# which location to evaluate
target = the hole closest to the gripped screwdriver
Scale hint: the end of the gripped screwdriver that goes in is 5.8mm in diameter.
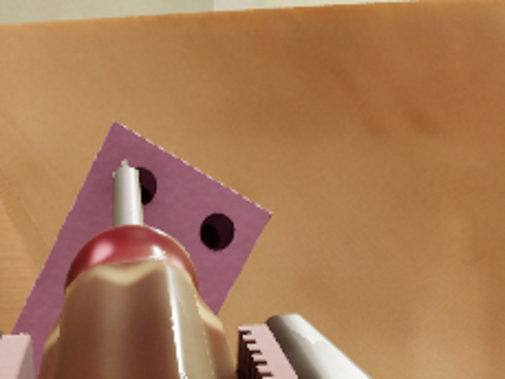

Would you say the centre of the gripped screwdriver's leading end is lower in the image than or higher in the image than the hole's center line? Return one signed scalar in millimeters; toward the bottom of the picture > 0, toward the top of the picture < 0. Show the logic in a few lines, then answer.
Leading end at [125, 172], hole at [139, 186]
Gap along the axis ≈ 14.4 mm
Pushed straight in, it lands at [125, 179]
Its miss has a component of 6.8 px toward the top of the picture
Scale that way ≈ 4.37 px/mm
Offset = 6.8 / 4.37 = 1.6 mm
=> -1.6
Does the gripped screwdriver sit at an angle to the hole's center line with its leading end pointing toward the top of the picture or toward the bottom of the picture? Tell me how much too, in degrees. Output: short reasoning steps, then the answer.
Leading end at [125, 172]
50 mm back along its center line: [127, 218]
If it were straight, that would be at [128, 138]
The difference has a component of 78.4 px toward the bottom of the picture
At about 5.75 px/mm, that's 78.4 / 5.75 = 13.6 mm
Its rear end leans asin(13.6 / 50) = 16° that way, so its leading end points toward the top of the picture
=> 16° up
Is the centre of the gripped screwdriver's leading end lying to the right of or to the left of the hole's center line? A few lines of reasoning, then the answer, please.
Leading end at [125, 172], hole at [139, 186]
Gap along the axis ≈ 14.4 mm
Pushed straight in, it lands at [125, 179]
Its miss has a component of 14.4 px left
Scale that way ≈ 4.02 px/mm
Offset = 14.4 / 4.02 = 3.6 mm
=> left
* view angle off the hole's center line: 6°
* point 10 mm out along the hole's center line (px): [140, 181]
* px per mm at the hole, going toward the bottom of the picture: 4.4
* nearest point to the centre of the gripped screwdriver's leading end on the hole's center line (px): [140, 179]
